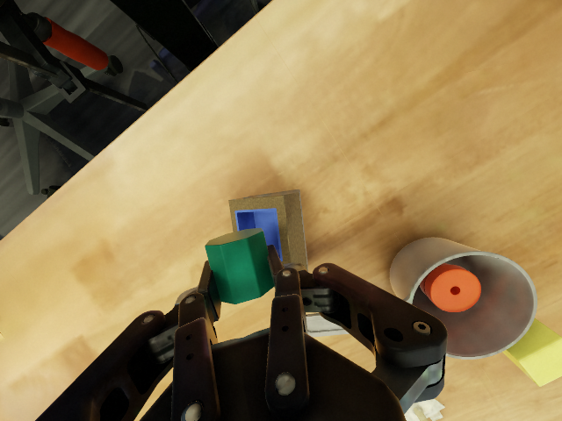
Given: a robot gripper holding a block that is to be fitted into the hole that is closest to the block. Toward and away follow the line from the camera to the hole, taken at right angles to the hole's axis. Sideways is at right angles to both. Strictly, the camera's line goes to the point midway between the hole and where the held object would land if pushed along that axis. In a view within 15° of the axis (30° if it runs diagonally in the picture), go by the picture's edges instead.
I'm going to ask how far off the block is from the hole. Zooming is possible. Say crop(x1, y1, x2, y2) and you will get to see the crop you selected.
crop(210, 160, 380, 330)
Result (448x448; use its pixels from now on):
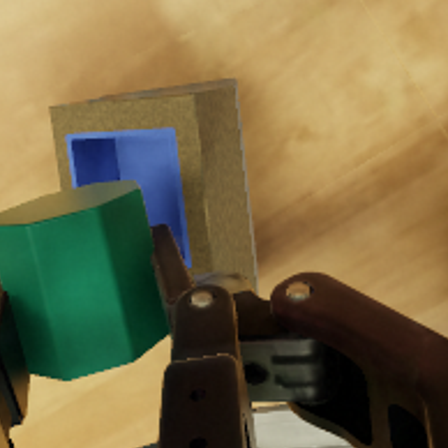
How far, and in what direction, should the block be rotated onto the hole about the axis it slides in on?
5 degrees clockwise
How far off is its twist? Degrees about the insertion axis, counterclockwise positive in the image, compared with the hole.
+5
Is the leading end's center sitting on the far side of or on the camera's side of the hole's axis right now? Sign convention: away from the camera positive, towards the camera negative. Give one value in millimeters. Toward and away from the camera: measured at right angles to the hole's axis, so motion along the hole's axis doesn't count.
-8
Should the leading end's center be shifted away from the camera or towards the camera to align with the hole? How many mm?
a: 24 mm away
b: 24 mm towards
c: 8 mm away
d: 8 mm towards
c
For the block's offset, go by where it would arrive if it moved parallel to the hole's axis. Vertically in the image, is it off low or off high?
Low
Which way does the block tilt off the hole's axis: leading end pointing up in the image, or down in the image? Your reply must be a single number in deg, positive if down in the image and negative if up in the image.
-1
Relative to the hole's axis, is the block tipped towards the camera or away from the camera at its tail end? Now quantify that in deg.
6 deg away
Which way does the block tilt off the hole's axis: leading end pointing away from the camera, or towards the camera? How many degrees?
6 deg towards
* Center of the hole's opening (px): (125,198)
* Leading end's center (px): (130,244)
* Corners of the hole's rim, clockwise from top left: (70,139), (169,134), (185,262), (86,253)
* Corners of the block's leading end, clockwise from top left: (92,182), (140,178), (170,309), (122,305)
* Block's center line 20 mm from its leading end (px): (79,272)
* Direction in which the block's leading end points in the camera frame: [0.58, -0.21, 0.79]
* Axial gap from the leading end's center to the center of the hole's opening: 16 mm
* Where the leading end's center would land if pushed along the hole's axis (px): (162,228)
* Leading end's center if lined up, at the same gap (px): (92,211)
